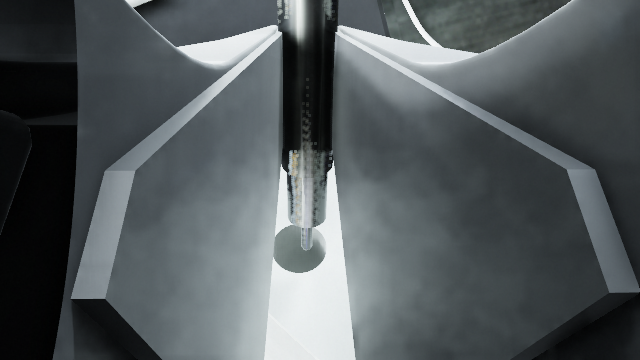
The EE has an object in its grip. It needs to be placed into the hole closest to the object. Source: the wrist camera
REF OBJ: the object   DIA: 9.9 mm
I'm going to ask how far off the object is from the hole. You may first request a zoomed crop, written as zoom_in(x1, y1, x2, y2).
zoom_in(150, 40, 420, 310)
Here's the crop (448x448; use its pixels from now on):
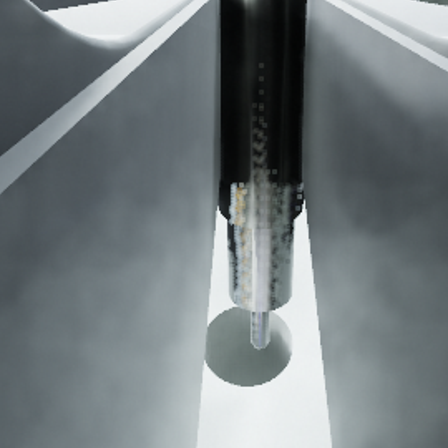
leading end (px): (260, 346)
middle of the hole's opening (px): (247, 344)
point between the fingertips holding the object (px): (256, 10)
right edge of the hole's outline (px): (293, 343)
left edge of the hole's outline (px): (201, 345)
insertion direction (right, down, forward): [-0.02, 0.56, 0.83]
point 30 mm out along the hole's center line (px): (243, 217)
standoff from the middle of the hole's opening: 5.9 mm
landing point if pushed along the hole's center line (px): (260, 366)

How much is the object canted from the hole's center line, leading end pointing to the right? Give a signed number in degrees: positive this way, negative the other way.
-1

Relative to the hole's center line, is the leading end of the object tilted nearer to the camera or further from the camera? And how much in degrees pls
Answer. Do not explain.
20 degrees nearer

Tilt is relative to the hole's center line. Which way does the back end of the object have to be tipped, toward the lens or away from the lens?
Toward the lens

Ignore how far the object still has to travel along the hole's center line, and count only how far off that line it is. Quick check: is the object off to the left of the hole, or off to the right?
It's off to the right.

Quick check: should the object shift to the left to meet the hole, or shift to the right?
It should shift to the left.

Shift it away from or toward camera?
Away
